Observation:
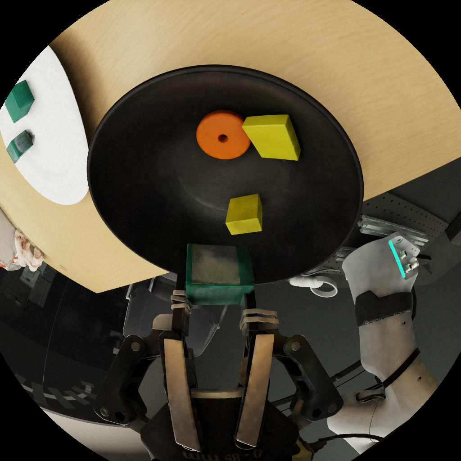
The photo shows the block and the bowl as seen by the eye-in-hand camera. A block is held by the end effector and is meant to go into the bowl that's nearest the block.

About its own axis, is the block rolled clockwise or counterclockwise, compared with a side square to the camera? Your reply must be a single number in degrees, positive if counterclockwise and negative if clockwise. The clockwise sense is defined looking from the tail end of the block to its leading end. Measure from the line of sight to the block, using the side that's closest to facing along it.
-8.7
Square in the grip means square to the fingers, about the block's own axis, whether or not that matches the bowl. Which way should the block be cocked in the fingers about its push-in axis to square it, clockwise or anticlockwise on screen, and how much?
anticlockwise, 7.9°
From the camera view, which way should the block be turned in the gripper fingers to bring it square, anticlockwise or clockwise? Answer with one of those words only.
anticlockwise
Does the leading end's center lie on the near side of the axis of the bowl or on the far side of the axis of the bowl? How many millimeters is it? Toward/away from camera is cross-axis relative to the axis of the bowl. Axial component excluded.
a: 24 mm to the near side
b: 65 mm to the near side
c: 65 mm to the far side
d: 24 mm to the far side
d
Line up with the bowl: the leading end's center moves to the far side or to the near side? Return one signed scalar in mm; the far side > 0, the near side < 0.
-24
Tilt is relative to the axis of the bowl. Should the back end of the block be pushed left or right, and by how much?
Left, 10.4°
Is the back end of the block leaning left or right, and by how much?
Right, 10.4°
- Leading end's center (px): [214, 259]
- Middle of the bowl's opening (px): [214, 232]
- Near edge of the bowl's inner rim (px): [244, 75]
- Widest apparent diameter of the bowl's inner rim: 270 px
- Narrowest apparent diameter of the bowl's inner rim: 207 px
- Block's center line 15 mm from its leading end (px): [215, 279]
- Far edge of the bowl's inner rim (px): [206, 281]
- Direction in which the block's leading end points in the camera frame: [-0.08, -0.79, 0.61]
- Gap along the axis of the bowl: 6 mm
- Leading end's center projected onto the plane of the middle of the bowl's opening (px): [215, 252]
